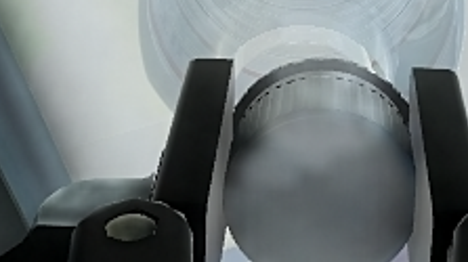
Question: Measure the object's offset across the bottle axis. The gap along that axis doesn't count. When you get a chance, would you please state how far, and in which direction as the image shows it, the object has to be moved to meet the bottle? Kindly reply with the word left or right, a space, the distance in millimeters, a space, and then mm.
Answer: left 3.0 mm
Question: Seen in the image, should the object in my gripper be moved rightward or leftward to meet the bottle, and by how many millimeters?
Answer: Leftward, 3.0 mm
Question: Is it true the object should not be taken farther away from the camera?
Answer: Yes
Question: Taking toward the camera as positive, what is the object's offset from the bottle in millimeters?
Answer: -2.4 mm
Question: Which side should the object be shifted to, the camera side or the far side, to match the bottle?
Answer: The camera side, 2.4 mm.
